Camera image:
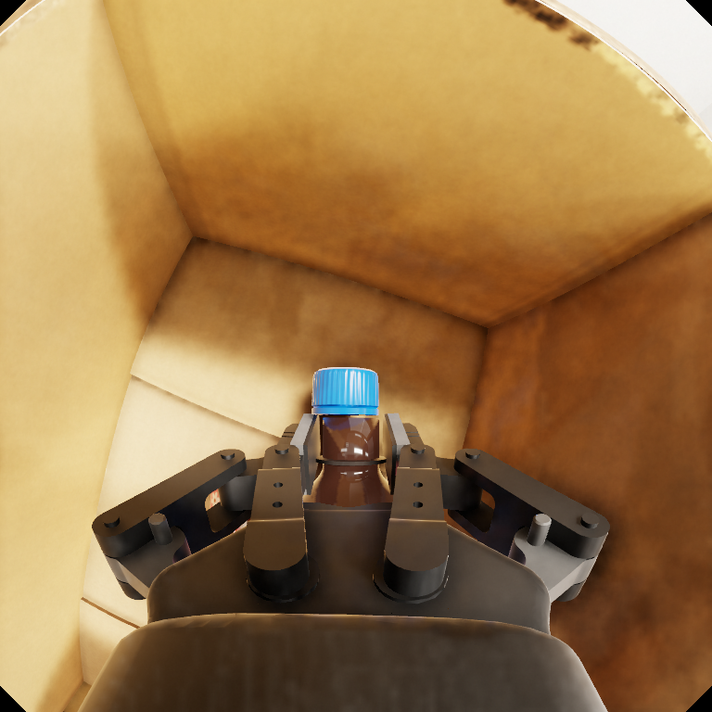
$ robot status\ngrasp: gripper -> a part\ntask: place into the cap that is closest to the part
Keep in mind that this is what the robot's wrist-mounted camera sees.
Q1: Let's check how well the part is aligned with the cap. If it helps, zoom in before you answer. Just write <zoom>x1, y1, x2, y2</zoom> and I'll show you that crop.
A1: <zoom>270, 390, 430, 550</zoom>
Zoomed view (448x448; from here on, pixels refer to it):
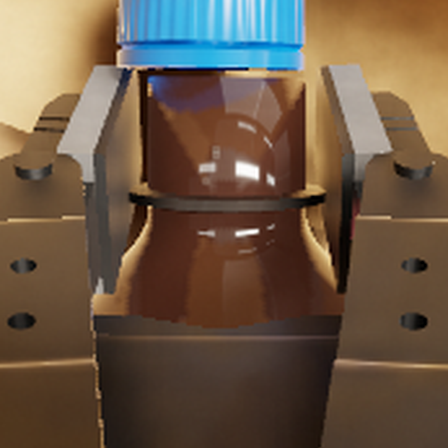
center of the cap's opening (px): (210, 69)
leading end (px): (227, 77)
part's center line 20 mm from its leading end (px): (226, 202)
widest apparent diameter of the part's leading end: 157 px
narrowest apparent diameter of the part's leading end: 4 px
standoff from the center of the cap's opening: 1.3 mm
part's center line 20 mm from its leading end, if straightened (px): (225, 202)
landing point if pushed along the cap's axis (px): (227, 69)
